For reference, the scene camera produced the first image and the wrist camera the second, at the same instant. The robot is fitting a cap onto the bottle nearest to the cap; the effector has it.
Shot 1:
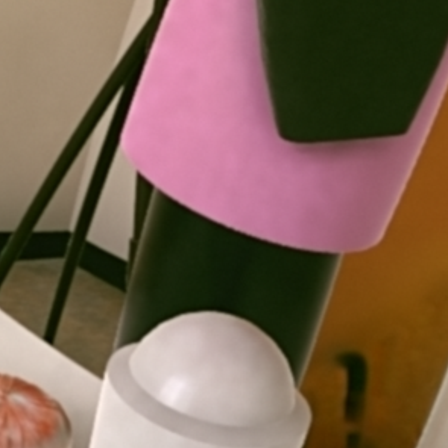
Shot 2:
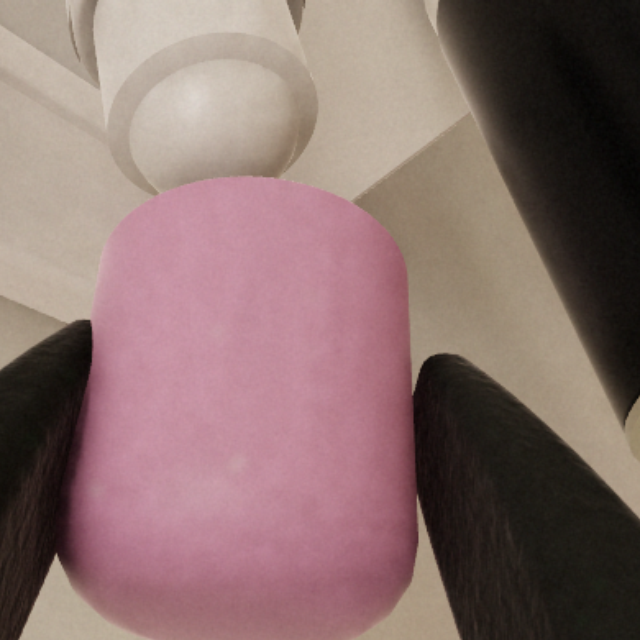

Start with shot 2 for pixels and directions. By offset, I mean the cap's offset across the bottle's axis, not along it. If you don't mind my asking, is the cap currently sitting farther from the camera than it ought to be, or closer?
closer
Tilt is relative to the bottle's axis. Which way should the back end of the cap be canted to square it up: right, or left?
It should be canted right.
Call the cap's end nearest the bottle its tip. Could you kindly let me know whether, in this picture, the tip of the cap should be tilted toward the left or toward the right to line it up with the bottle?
The tip should be tilted toward the left.
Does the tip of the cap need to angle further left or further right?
Further left
